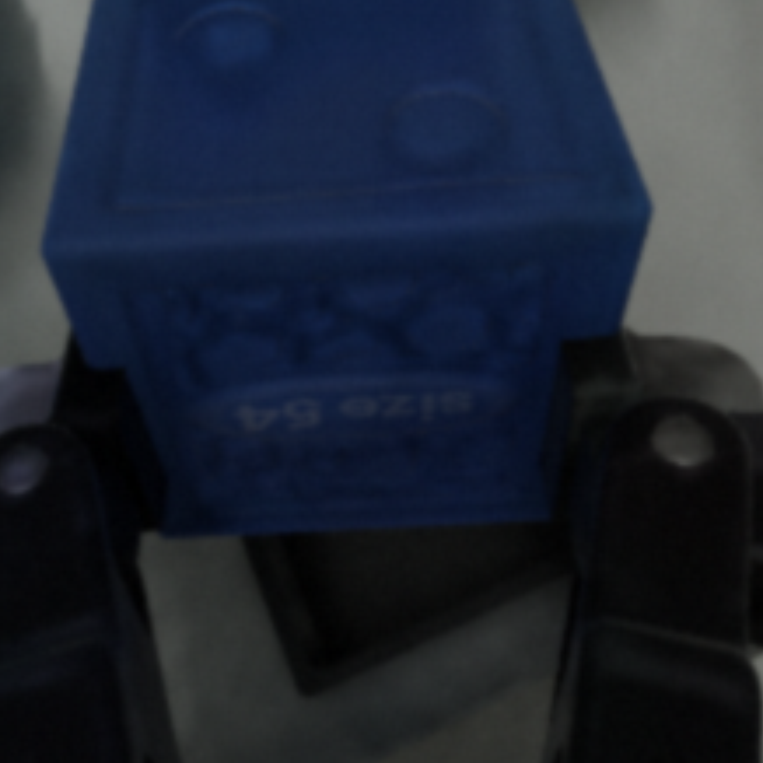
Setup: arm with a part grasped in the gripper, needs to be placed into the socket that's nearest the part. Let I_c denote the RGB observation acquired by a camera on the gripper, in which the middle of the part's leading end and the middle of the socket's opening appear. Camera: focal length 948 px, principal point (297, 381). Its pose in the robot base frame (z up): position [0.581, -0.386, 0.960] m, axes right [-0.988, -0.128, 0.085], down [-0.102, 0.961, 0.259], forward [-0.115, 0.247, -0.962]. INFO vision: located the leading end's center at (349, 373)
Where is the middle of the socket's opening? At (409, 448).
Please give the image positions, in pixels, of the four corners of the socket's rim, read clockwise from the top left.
(210, 407), (482, 268), (665, 501), (315, 678)

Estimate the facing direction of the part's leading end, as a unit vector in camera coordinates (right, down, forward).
[0.08, 0.62, 0.78]

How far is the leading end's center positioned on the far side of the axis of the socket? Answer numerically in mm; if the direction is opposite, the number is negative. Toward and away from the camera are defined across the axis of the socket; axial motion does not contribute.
4

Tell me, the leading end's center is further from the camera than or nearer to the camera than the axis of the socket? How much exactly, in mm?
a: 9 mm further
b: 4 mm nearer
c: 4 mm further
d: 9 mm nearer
c

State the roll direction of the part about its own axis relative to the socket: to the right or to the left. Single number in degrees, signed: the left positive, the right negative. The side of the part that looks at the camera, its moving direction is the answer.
19

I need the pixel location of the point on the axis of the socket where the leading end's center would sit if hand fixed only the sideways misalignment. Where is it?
(380, 380)

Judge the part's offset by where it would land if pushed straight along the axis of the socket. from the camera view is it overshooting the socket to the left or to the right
to the left

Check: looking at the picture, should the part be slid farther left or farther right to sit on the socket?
Farther right

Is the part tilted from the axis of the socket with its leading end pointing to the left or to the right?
Left

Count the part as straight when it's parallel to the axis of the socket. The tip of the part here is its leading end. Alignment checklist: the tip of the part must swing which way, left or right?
right

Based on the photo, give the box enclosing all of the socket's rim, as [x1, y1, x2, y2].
[210, 268, 665, 678]

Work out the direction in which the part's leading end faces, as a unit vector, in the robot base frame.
[-0.23, 0.78, -0.58]

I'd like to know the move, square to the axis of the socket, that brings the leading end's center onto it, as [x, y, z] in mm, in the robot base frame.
[-4.1, -0.2, 3.3]

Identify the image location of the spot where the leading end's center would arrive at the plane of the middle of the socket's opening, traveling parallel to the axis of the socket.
(380, 440)

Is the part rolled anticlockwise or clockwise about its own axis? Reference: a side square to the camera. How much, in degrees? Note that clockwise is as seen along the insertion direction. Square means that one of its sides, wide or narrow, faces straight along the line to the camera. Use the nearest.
Anticlockwise, 1°

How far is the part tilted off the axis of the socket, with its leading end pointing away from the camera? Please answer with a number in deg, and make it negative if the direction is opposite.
4

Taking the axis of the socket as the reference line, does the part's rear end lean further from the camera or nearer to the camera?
Nearer

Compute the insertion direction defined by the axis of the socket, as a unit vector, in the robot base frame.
[-0.46, 0.71, -0.53]

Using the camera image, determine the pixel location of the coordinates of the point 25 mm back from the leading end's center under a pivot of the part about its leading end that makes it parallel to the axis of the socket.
(295, 256)
